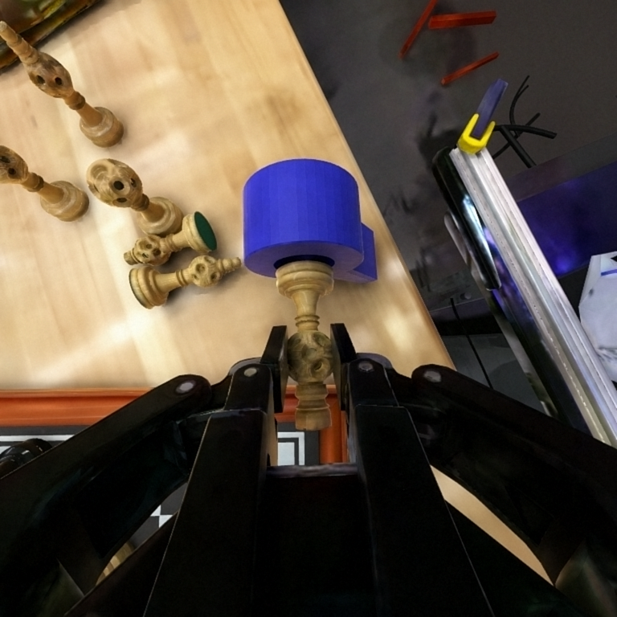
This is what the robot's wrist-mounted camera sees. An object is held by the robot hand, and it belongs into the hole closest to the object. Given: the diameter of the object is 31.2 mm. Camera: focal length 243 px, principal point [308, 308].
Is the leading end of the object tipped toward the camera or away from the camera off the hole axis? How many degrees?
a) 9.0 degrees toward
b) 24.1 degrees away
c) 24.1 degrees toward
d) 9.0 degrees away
d

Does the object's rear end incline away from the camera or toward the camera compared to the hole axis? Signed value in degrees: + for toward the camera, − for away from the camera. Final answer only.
9.0

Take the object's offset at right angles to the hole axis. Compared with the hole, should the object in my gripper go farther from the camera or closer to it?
It should go closer to the camera.

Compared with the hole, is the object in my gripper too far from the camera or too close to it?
It's too far from the camera.

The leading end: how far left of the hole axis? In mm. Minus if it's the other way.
0.0

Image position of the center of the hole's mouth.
[304, 265]

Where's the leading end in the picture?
[304, 274]

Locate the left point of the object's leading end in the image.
[275, 275]

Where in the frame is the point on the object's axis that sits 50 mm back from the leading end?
[309, 369]

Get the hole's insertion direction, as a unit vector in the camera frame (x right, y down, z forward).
[-0.05, -0.99, 0.12]

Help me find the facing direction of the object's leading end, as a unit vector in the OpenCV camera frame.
[-0.05, -0.96, 0.28]

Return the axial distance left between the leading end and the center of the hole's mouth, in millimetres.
3.7 mm

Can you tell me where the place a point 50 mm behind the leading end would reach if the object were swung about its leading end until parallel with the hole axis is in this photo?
[309, 368]

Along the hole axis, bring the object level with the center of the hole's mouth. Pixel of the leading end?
[304, 267]
